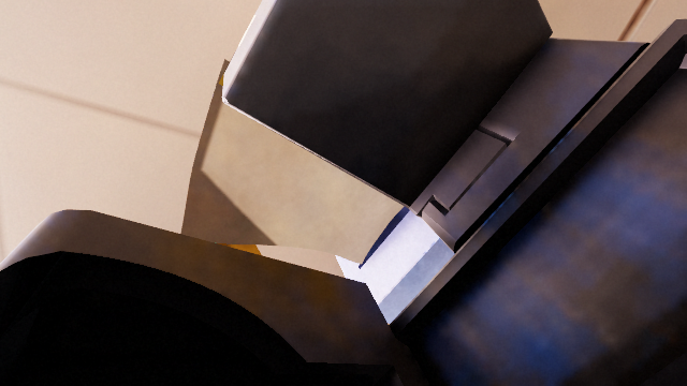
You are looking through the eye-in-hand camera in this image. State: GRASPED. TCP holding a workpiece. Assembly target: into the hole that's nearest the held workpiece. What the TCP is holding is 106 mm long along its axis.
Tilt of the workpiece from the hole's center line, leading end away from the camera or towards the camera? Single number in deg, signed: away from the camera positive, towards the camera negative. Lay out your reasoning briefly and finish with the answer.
If it were straight, the workpiece would be seen about 44° from end-on
It's seen about 36° from end-on
Its tail end leans 44 - 36 = 8° towards the camera, so its leading end points away from the camera
Final answer: +8

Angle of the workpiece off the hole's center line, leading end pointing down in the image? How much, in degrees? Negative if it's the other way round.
-2

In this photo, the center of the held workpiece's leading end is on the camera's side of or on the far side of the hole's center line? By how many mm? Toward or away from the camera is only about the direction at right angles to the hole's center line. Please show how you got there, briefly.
Leading end at (391, 224), hole at (388, 228)
Gap along the axis ≈ 2.1 mm
Pushed straight in, it lands at (394, 225)
Its miss has a component of 3.5 px towards the camera
Scale that way ≈ 1.34 px/mm
Offset = 3.5 / 1.34 = 2.6 mm
Final answer: 2.6 mm to the camera's side
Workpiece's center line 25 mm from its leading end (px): (363, 211)
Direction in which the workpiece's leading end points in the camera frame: [0.67, 0.32, 0.67]
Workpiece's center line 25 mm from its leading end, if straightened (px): (359, 208)
